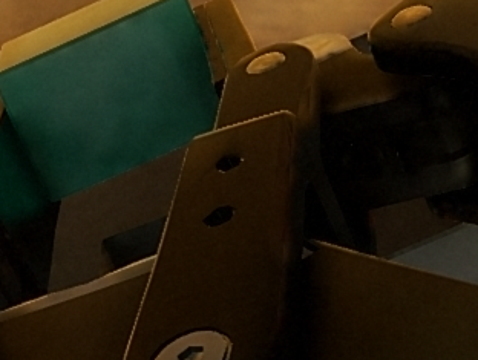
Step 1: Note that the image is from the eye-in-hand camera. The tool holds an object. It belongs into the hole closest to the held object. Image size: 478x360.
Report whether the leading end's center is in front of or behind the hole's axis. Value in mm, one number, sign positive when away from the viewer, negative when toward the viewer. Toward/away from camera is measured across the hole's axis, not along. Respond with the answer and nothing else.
-1.0

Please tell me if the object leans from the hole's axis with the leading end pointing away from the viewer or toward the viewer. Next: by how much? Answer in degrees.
toward, 3°

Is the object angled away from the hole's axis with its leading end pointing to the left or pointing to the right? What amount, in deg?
0°

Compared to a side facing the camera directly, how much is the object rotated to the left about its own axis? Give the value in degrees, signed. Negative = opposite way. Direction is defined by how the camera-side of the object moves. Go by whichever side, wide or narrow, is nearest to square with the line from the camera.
2

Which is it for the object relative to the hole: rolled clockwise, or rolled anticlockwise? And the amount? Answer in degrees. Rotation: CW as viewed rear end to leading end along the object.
anticlockwise, 7°

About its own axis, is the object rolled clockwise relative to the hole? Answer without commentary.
no

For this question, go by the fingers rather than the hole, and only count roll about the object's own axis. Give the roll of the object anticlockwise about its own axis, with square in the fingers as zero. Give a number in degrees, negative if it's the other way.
7
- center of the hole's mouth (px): (185, 246)
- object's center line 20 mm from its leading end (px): (91, 39)
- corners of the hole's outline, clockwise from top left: (102, 239), (264, 177), (286, 253), (93, 323)
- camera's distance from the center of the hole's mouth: 17.7 cm
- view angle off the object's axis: 74°
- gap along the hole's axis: 24.2 mm
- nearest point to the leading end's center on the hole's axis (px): (136, 137)
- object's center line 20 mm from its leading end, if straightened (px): (92, 40)
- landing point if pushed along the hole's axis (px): (186, 248)
